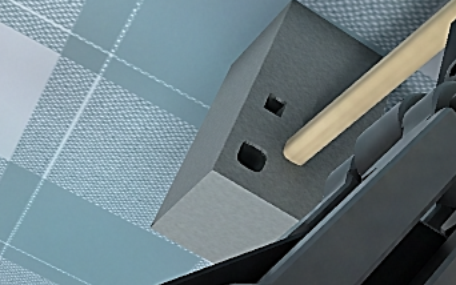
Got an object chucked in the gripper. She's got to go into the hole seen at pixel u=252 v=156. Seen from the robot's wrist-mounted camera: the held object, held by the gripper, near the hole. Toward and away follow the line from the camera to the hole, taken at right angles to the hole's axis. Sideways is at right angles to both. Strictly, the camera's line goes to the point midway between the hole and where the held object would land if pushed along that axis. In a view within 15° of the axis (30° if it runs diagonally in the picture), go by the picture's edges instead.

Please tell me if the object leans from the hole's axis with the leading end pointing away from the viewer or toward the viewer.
Toward

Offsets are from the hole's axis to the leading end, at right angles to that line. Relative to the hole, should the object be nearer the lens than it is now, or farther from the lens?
Nearer

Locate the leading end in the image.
(294, 153)

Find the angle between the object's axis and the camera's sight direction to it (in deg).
42

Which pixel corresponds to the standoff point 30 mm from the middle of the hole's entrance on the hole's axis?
(316, 98)

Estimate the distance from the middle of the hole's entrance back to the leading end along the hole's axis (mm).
1

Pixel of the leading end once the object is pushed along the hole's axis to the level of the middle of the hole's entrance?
(291, 155)

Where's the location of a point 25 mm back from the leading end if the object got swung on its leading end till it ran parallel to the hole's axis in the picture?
(349, 106)
